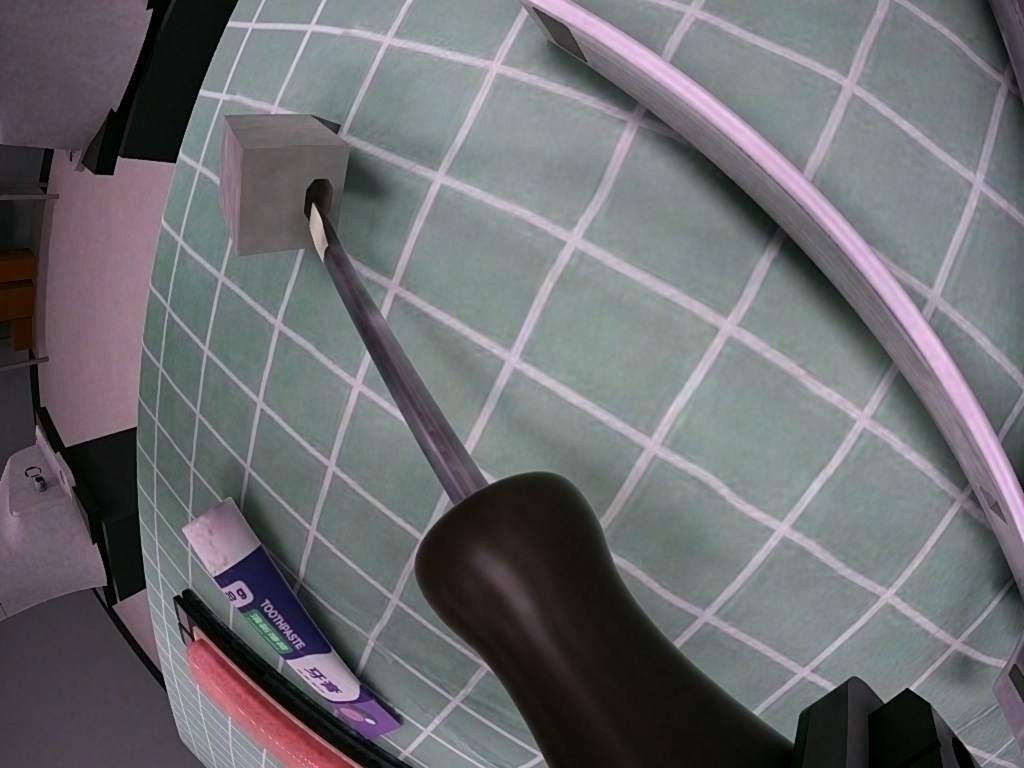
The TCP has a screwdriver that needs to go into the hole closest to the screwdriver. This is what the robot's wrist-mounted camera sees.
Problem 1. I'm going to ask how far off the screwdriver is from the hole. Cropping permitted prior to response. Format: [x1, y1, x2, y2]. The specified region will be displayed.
[260, 160, 380, 280]
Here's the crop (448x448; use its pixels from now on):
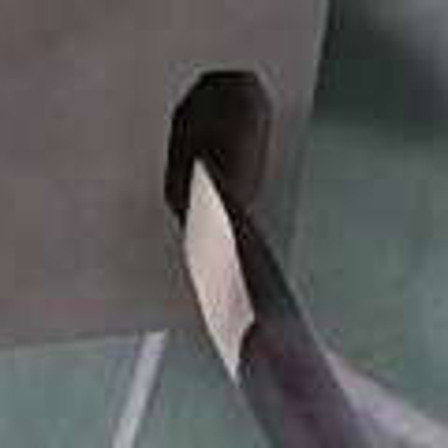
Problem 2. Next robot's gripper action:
Tilt the screwdriver's tail end 5° to the right and 3° toward the bottom of the picture, pivoting on its leading end. Shift the screwdriver 3.3 mm to the right and 1.9 mm toward the top of the picture. Then slide it straight in.
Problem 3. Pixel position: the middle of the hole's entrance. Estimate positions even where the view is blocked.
(218,151)
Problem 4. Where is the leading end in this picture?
(195,204)
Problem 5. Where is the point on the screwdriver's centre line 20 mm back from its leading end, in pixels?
(253,316)
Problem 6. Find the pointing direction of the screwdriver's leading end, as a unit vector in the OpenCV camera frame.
[-0.52, -0.64, 0.57]
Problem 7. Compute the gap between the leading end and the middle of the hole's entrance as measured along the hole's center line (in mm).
2.9
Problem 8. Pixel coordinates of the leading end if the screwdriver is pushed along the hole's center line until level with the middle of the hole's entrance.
(184,189)
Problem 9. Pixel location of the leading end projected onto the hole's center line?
(229,165)
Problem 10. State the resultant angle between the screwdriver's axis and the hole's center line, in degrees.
6
